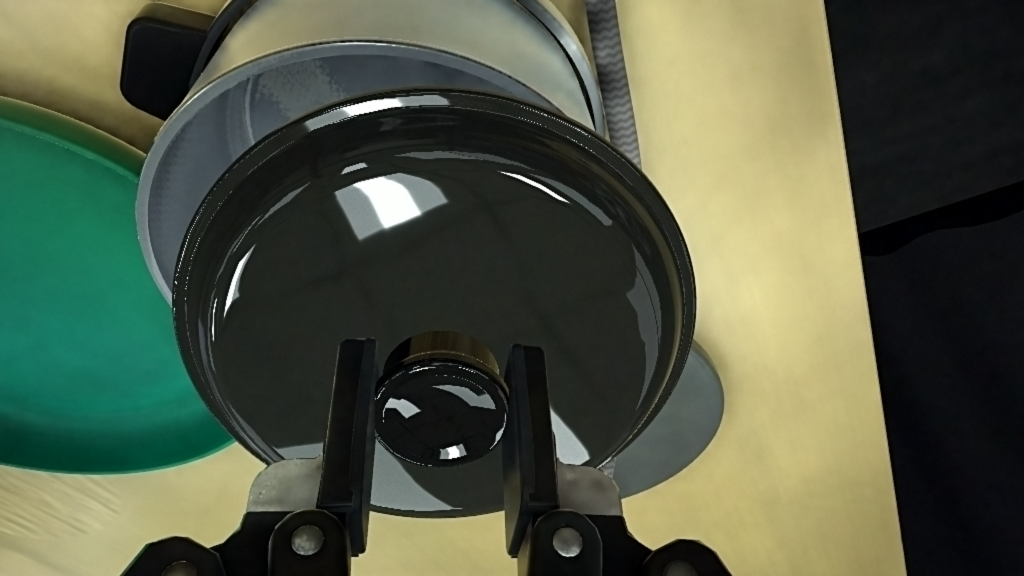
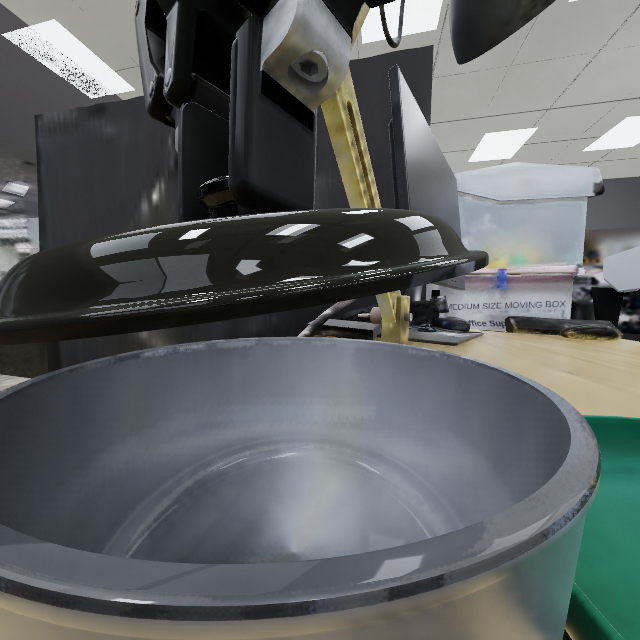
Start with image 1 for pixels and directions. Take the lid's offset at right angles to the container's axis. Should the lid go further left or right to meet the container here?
left

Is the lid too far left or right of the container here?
right

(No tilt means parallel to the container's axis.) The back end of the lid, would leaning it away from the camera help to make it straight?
Yes

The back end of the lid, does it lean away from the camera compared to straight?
No

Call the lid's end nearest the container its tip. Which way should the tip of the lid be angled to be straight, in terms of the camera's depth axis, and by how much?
Toward the camera, 11.6°
